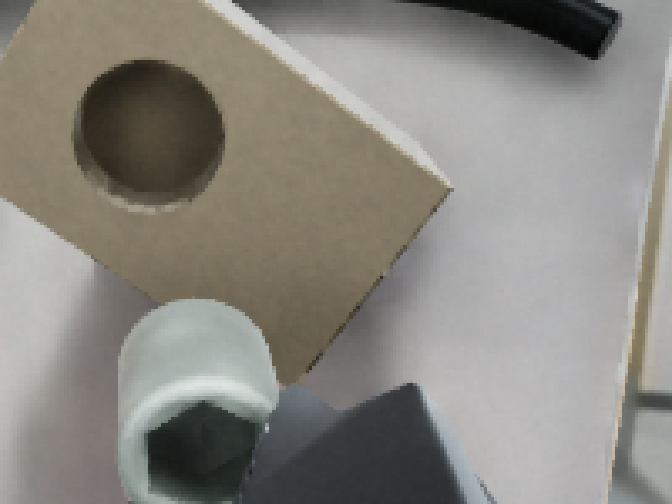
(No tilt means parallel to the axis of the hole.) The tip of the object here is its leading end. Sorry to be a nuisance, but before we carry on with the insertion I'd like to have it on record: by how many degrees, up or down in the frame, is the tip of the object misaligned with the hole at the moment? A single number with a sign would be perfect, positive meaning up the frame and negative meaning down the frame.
+5°

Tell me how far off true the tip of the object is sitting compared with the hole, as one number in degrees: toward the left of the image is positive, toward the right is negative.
4°

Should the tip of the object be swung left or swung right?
It should be swung right.

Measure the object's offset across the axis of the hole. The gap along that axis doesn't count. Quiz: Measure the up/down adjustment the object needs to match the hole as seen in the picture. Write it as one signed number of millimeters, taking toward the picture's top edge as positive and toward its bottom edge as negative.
+15 mm

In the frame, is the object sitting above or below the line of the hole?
Below

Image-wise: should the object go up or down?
Up

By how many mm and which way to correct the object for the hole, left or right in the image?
5 mm left

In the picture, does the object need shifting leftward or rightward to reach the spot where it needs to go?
It needs shifting leftward.
